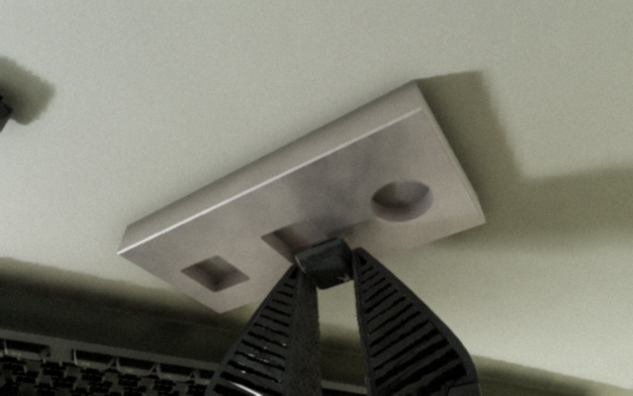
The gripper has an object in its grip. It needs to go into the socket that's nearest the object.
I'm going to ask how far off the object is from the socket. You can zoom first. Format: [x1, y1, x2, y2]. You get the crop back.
[230, 120, 460, 350]
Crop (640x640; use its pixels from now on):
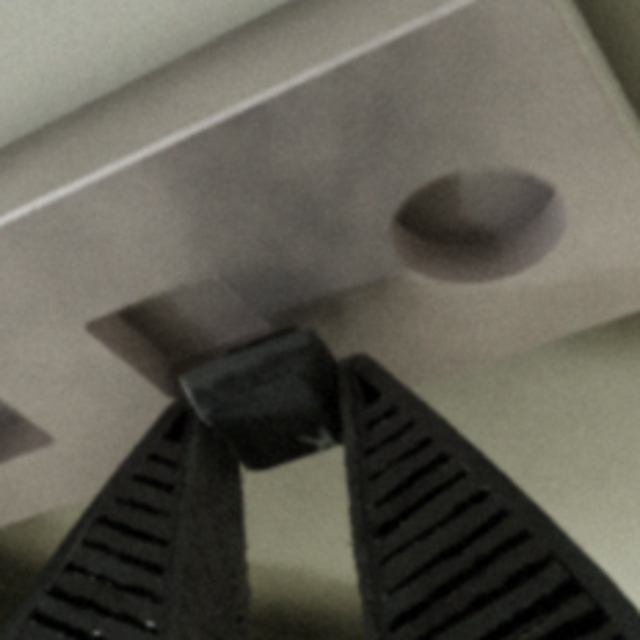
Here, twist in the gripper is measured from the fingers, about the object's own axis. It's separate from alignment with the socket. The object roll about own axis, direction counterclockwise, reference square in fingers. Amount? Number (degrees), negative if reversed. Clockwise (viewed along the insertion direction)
9.3
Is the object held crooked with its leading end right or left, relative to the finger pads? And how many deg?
left, 1.4°
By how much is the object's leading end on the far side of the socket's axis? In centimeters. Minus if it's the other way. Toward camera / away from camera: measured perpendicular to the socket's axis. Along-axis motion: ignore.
0.06
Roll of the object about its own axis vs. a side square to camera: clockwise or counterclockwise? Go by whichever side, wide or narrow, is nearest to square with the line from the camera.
counterclockwise
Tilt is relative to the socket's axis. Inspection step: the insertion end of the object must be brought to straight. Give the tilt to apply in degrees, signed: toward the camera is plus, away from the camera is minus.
7.8°
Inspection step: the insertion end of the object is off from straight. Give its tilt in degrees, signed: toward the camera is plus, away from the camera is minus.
-7.8°
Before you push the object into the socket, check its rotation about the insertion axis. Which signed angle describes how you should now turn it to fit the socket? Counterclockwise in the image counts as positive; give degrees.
+3.8°
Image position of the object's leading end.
(277, 363)
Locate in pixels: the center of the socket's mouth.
(191, 340)
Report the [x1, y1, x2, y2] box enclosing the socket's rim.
[80, 270, 298, 400]
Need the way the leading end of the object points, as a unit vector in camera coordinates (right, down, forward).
[0.01, -0.64, 0.77]
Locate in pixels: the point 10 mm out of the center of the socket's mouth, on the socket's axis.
(188, 407)
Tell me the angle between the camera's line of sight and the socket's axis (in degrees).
53.7°
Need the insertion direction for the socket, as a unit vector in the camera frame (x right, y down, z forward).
[0.00, -0.74, 0.67]
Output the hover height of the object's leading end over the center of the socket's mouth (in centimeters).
0.31 cm
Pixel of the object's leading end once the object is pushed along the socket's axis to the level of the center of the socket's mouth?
(277, 343)
